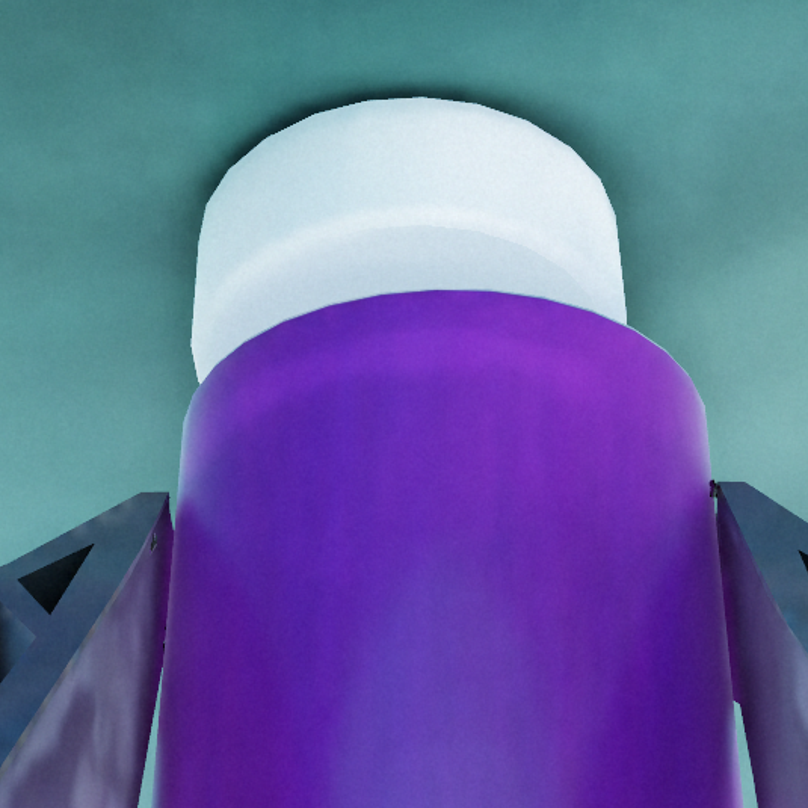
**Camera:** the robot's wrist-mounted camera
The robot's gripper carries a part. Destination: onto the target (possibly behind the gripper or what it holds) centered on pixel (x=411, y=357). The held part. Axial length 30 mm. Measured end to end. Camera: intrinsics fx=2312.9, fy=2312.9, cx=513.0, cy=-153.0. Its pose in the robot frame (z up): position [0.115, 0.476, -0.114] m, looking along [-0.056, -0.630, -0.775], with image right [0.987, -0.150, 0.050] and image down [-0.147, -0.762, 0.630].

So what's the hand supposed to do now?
Swing the part's tail end 6 deg to the near side, pivoting on its leading end. Move the part 1.7 mm left and 3.0 mm to the near side. Then slide it straight on.
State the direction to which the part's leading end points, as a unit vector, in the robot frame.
[0.04, 0.10, -0.99]
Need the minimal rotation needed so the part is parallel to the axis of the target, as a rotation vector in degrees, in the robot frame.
[-6, 2, 0]
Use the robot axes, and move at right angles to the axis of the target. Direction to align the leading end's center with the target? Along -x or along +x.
-x
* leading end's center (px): [446, 434]
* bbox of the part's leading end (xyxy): [184, 285, 704, 560]
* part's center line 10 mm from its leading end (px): [447, 613]
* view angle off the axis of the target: 51 deg
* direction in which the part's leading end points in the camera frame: [-0.03, -0.71, 0.71]
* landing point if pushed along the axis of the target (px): [444, 391]
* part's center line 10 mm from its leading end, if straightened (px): [451, 602]
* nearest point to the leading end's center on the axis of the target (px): [412, 399]
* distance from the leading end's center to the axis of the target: 3.4 mm
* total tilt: 6 deg
